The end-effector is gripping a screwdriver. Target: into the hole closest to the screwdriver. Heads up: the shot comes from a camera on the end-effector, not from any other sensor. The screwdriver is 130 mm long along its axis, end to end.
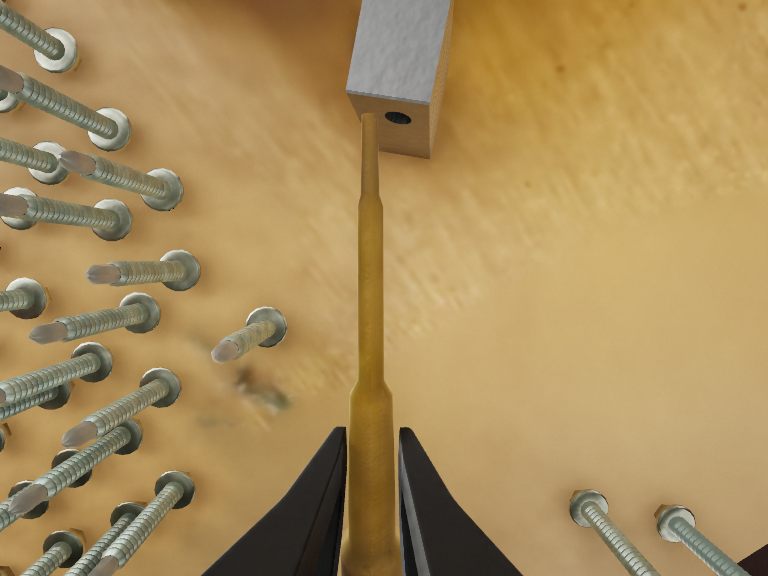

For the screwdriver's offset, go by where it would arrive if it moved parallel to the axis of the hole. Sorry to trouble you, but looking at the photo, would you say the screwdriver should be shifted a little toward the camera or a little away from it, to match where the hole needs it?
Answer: away
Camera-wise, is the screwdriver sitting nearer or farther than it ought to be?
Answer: nearer
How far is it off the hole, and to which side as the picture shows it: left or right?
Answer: 7 mm to the left
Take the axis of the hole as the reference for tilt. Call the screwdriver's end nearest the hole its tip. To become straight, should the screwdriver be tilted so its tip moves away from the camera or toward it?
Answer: It should be tilted so its tip moves away from the camera.
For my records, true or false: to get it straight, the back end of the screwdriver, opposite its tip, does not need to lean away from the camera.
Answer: True
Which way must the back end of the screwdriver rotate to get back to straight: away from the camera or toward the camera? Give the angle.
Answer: Toward the camera, 5°
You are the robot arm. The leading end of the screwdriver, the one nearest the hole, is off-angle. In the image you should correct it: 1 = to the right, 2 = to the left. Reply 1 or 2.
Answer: 1
